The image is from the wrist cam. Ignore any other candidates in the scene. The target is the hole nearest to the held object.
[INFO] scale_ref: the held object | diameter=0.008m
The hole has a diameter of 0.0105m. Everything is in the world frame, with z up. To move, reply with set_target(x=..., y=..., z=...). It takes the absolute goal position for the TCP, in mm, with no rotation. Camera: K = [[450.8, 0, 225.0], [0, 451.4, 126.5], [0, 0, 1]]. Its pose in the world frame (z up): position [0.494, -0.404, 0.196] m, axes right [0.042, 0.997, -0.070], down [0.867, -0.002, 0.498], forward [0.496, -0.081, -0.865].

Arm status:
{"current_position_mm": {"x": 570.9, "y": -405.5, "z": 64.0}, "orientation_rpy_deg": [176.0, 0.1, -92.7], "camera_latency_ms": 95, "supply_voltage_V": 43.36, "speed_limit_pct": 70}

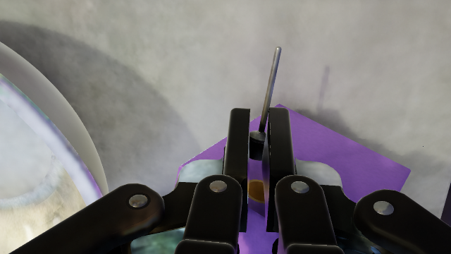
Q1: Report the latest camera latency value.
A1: 95 ms

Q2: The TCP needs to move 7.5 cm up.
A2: set_target(x=570.9, y=-405.5, z=139.0)

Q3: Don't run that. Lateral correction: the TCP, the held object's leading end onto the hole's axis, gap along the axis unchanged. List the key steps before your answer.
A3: Now at {"x": 570.9, "y": -405.5, "z": 64.0}
Move by {"x": 1.3, "y": 4.4, "z": 4.5}
x: 570.9 + 1.3 = 572.2
y: -405.5 + 4.4 = -401.1
z: 64.0 + 4.5 = 68.5
Answer: set_target(x=572.2, y=-401.1, z=68.5)
